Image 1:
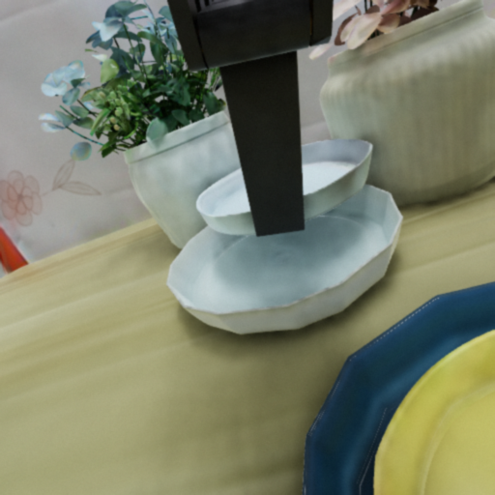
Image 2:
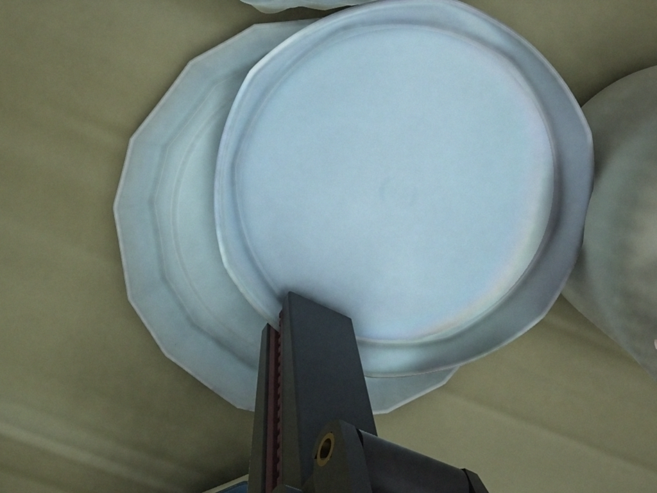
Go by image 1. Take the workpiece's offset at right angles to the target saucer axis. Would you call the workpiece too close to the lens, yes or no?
No

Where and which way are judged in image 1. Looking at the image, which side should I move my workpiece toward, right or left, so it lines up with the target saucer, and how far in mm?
Left, 13.3 mm

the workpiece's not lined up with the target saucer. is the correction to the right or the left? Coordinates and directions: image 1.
to the left

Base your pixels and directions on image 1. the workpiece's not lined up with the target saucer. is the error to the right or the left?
to the right
